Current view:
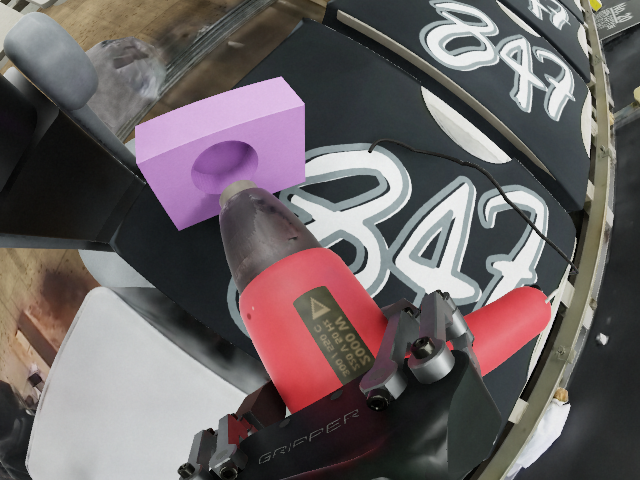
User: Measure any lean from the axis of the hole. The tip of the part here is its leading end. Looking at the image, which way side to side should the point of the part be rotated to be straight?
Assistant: Right
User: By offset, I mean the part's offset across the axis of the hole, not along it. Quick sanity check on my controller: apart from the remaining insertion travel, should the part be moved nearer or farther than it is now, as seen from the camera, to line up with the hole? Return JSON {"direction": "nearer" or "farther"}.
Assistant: {"direction": "nearer"}
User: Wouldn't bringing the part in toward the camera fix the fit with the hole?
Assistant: Yes
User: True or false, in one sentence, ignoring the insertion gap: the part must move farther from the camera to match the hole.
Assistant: False, it must not move farther from the camera.
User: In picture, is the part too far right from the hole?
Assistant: Yes
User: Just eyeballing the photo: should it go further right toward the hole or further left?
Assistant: It should go further left.
